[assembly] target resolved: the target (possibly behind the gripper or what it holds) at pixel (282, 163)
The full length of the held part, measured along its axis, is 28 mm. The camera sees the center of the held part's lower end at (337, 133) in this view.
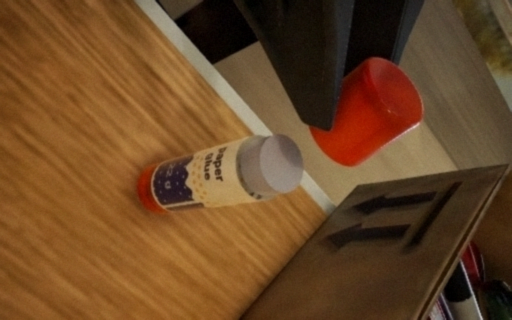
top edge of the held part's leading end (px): (319, 101)
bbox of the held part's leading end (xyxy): [307, 101, 365, 167]
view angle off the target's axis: 44 degrees
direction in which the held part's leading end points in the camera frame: [-0.55, 0.47, 0.69]
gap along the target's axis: 1.9 cm
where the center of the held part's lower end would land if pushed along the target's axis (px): (299, 143)
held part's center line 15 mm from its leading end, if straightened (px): (372, 124)
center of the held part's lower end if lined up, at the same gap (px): (320, 155)
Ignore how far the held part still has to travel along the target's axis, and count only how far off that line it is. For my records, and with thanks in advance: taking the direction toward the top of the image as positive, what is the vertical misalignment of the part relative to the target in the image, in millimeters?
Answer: +6 mm
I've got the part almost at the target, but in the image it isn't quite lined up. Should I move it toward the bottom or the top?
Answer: bottom
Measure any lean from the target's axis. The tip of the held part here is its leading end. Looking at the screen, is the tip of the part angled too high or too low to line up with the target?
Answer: Too low
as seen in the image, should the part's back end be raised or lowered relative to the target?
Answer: it should be lowered.
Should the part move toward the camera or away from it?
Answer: toward
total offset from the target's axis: 1.3 cm
